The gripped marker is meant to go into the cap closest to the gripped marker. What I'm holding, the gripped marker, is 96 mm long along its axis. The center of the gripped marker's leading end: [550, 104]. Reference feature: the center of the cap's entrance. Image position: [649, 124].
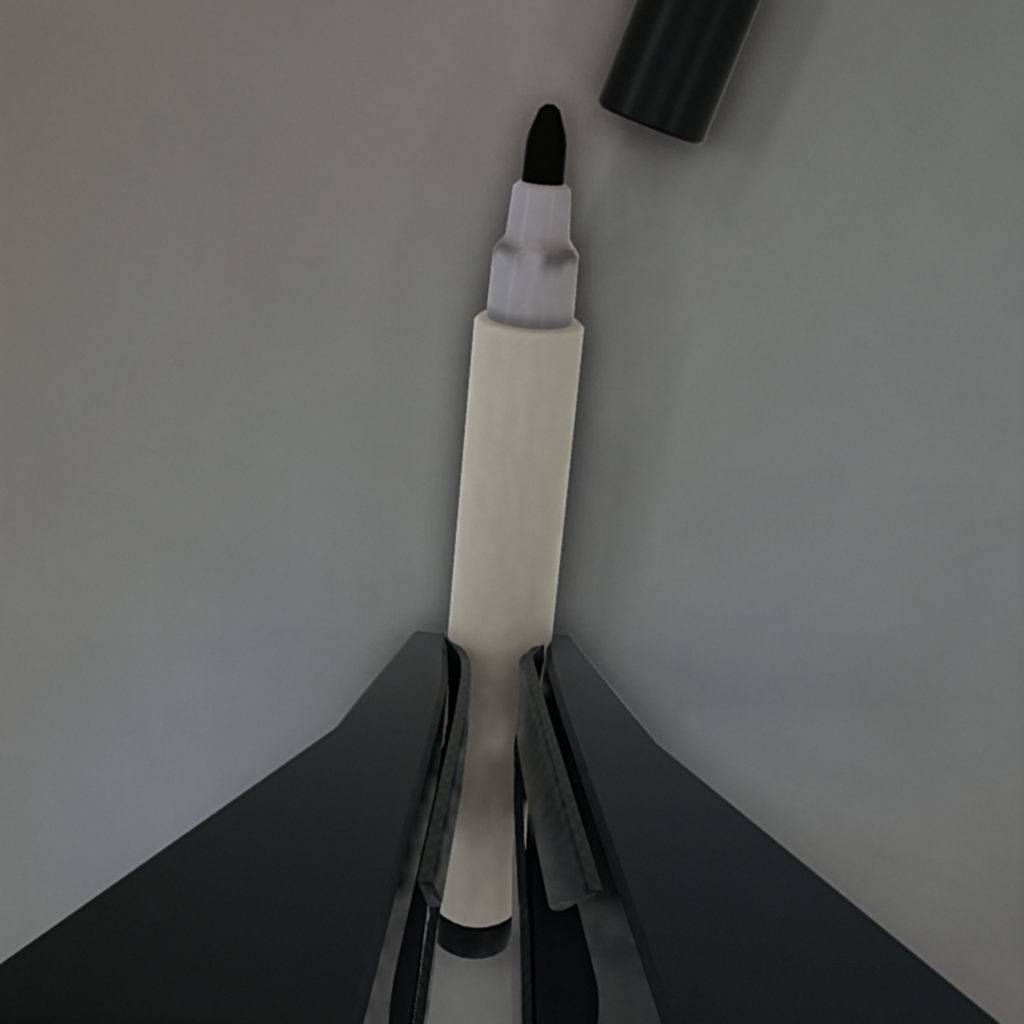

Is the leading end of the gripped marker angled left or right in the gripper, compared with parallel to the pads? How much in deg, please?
0 deg
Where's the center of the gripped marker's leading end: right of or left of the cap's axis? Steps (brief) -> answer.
Leading end at [550, 104], cap at [649, 124]
Gap along the axis ≈ 1.3 mm
Pushed straight in, it lands at [555, 89]
Its miss has a component of 100.6 px left
Scale that way ≈ 10.81 px/mm
Offset = 100.6 / 10.81 = 9.3 mm
Answer: Left
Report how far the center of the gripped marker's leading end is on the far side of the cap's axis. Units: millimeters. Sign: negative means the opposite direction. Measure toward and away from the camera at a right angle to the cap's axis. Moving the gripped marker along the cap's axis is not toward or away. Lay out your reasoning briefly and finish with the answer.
Leading end at [550, 104], cap at [649, 124]
Gap along the axis ≈ 1.3 mm
Pushed straight in, it lands at [555, 89]
Its miss has a component of 1.4 px toward the camera
Scale that way ≈ 0.44 px/mm
Offset = 1.4 / 0.44 = 3.2 mm
Answer: -3.2
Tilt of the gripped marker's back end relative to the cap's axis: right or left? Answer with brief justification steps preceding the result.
Leading end at [550, 104]
50 mm back along its center line: [504, 593]
If it were straight, that would be at [384, 569]
The difference has a component of 121.0 px right
At about 9.37 px/mm, that's 121.0 / 9.37 = 12.9 mm
Its back end leans asin(12.9 / 50) = 15° that way, so its leading end points left
Answer: Right
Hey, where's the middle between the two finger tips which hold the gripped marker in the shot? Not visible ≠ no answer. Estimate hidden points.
[494, 695]
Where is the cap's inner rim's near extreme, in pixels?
[650, 127]
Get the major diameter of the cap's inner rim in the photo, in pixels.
95 px
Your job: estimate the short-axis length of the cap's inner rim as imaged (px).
4 px
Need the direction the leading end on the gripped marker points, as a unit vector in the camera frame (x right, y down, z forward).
[0.09, -0.92, -0.38]
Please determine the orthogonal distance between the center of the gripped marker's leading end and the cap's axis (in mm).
9.9 mm
